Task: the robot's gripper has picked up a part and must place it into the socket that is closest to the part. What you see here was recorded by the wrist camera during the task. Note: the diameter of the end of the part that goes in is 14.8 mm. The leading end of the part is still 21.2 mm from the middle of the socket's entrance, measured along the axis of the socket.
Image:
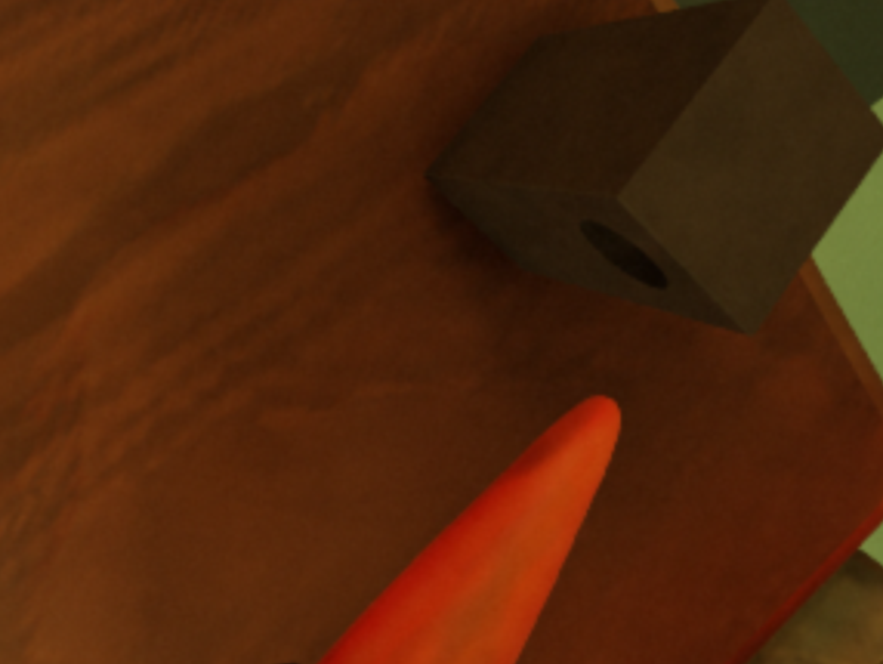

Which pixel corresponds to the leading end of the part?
x=612, y=399
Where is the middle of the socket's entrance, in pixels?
x=623, y=254
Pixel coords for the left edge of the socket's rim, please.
x=579, y=222
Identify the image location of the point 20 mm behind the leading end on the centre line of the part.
x=539, y=500
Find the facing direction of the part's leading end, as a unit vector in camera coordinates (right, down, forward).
[0.61, -0.76, 0.24]
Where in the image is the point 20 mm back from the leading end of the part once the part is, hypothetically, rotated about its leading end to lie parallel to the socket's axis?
x=538, y=500
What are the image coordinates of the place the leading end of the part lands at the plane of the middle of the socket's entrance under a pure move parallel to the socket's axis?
x=685, y=299
